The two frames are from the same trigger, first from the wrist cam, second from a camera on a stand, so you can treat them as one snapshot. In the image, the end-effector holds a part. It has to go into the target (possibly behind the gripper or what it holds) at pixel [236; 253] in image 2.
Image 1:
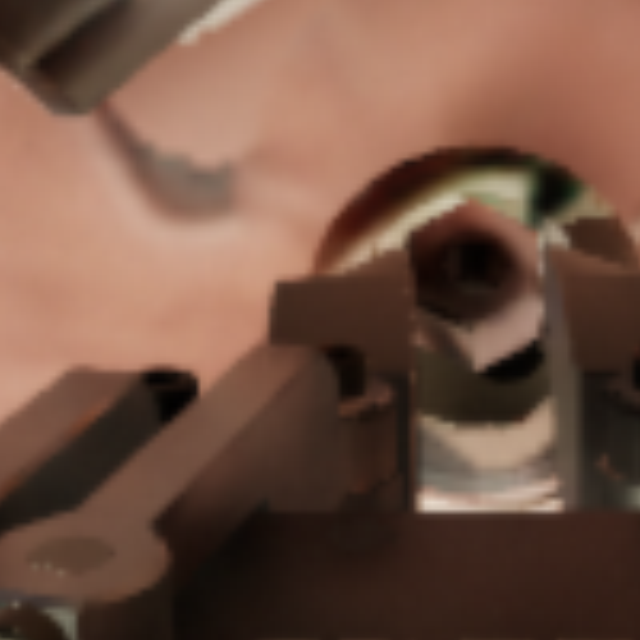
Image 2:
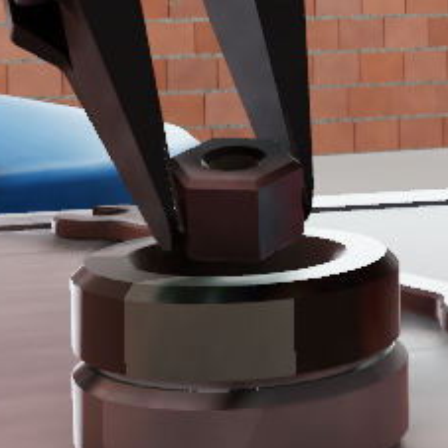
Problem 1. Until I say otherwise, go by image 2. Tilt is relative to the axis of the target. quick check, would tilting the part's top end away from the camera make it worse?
no
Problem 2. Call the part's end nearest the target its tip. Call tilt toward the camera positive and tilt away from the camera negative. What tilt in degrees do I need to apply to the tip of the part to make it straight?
+16.0°
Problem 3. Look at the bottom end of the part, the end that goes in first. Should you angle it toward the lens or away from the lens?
toward
